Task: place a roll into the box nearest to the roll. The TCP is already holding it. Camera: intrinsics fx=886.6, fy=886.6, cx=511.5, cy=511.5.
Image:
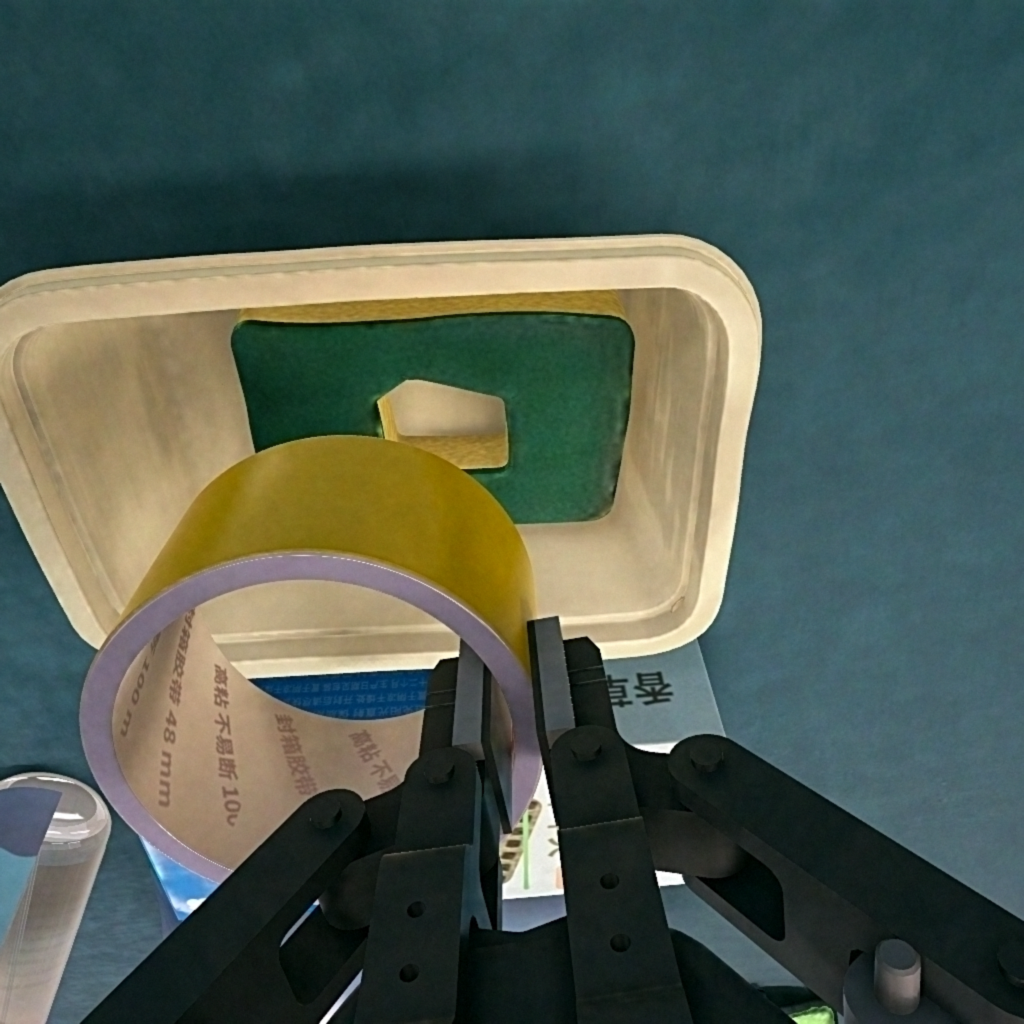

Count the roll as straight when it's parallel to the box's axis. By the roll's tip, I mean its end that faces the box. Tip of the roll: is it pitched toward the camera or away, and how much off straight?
Away, 9°

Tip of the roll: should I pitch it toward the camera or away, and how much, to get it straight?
Toward, 9°

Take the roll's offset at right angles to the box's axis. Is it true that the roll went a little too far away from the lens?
Yes

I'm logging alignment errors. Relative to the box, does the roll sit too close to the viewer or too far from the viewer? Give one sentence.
It sits too far from the viewer.

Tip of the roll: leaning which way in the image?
Right

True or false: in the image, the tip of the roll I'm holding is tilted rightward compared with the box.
True

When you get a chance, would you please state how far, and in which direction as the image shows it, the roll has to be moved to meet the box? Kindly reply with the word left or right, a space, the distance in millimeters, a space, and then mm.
right 4.2 mm
